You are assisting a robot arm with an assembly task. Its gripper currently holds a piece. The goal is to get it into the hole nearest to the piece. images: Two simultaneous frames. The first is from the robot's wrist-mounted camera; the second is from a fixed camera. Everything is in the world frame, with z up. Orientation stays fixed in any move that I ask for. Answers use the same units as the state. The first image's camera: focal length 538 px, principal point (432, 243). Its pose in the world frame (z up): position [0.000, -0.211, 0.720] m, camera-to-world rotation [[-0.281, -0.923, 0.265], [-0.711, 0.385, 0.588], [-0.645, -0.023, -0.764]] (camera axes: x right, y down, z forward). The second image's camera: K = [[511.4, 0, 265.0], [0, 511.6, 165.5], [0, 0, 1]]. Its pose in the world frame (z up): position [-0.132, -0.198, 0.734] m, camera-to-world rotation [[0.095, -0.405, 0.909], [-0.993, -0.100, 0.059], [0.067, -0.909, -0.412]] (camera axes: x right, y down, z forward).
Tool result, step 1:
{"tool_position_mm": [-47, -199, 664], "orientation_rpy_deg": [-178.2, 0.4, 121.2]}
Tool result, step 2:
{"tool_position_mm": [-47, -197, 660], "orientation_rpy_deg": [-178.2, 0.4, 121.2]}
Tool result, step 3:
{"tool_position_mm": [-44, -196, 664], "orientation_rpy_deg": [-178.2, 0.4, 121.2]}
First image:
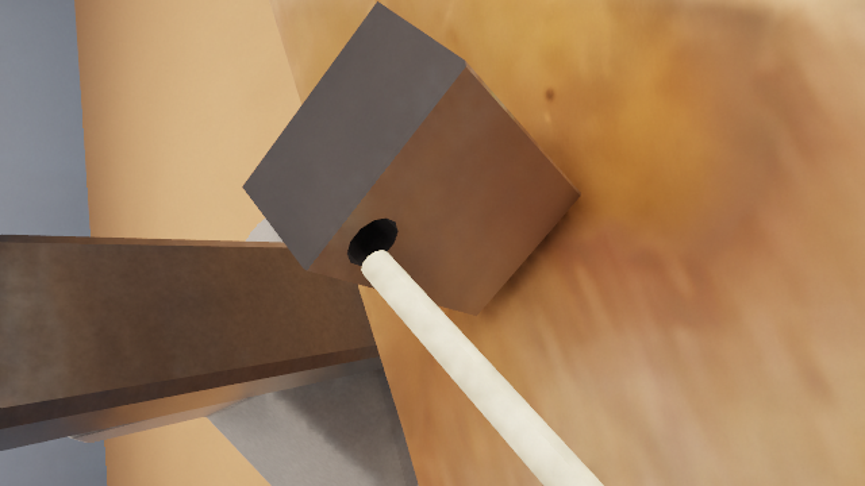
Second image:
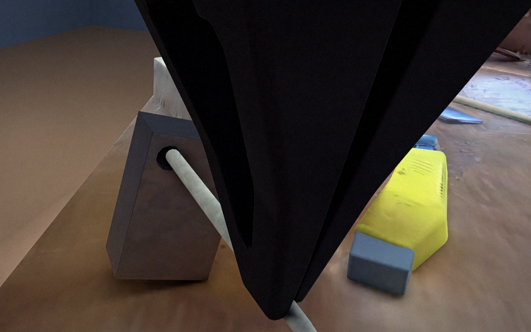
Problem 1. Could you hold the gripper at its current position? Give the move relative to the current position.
[0, 0, 0]

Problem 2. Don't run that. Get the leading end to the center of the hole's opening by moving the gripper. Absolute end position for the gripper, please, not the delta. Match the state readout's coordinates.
[-40, -194, 661]
